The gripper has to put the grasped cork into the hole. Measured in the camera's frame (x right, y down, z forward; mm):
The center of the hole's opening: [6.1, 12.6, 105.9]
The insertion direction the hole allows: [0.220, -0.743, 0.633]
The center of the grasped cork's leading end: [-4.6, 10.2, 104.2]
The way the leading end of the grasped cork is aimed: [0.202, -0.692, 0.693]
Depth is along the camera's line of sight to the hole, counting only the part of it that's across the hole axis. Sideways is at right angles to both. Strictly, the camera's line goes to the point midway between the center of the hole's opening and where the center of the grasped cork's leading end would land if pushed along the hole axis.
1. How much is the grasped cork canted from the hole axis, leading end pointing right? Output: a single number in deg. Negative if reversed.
-0.4

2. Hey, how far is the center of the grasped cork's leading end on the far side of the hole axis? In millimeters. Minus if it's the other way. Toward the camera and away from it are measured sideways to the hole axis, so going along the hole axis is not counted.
-1.3

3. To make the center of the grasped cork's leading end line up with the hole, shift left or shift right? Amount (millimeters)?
10.8 mm right

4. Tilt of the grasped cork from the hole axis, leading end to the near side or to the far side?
far side
